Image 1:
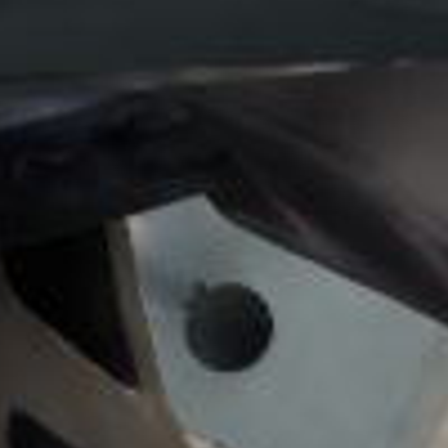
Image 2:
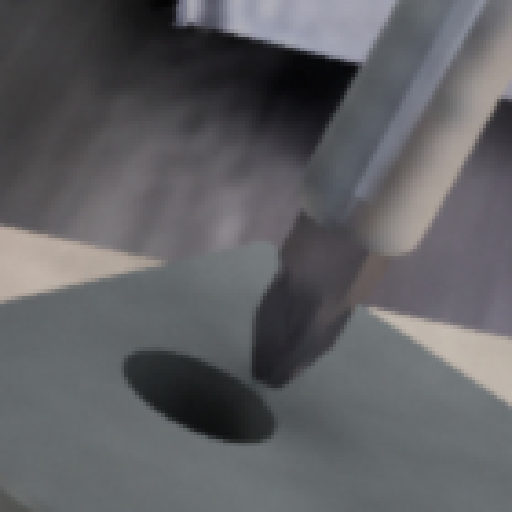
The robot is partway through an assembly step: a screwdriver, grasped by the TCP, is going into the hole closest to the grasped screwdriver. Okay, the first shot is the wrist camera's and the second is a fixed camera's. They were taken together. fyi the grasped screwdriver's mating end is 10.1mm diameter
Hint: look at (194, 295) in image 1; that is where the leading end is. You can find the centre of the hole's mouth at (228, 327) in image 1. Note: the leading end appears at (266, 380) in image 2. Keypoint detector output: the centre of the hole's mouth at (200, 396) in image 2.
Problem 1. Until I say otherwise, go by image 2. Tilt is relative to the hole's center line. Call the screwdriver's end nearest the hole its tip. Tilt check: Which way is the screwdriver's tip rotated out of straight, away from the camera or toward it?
The tip is rotated 5° toward the camera.
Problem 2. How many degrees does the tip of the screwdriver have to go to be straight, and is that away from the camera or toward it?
5°, away from the camera
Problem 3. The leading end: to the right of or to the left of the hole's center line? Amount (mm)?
Right, 4 mm
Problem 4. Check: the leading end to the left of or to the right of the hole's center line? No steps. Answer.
Right
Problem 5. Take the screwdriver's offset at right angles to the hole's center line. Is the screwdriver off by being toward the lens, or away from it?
Away from the lens, 5 mm.
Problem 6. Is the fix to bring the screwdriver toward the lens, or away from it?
Toward the lens, 5 mm.
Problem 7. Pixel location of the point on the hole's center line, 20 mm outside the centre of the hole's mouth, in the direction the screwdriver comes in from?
(324, 168)
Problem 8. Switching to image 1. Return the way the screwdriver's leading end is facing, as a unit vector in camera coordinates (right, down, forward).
[0.36, 0.30, 0.88]
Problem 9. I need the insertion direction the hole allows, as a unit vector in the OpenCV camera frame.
[0.27, 0.30, 0.92]
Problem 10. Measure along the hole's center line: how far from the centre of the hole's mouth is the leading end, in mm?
1 mm
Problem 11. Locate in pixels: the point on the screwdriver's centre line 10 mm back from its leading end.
(170, 282)
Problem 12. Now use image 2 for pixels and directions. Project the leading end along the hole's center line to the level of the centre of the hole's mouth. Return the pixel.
(258, 394)
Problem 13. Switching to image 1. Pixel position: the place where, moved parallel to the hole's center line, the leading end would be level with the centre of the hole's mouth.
(197, 297)
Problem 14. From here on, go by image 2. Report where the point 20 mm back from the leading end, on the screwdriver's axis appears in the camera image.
(390, 154)
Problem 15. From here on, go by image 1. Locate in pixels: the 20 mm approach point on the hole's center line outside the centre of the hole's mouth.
(193, 304)
